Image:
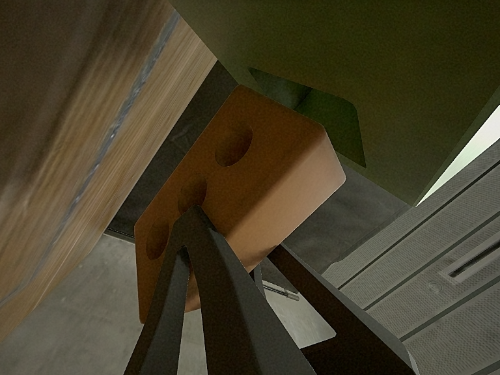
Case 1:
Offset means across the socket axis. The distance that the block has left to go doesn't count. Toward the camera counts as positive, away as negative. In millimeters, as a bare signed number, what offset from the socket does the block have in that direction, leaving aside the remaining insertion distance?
4
